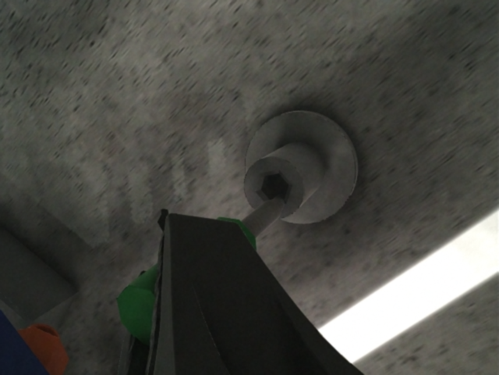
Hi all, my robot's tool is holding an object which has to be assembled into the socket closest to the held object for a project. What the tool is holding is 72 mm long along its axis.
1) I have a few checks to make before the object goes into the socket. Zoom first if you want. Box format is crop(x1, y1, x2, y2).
crop(210, 110, 330, 230)
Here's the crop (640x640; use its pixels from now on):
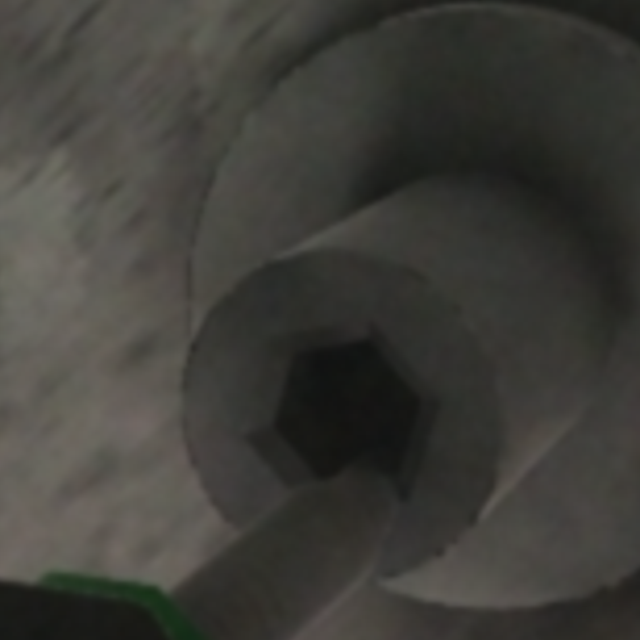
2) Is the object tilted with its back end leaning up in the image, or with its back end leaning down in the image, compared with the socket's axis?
Down
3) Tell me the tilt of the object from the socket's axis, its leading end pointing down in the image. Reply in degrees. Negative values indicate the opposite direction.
-9
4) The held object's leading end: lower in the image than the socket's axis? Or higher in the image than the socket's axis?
Lower
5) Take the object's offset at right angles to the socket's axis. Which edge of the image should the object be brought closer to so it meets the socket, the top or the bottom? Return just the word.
top
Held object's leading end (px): [377, 492]
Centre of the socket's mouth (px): [340, 418]
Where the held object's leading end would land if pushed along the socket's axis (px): [395, 476]
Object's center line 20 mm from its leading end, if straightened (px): [278, 579]
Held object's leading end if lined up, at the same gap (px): [321, 433]
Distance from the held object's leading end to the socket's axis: 5.2 mm
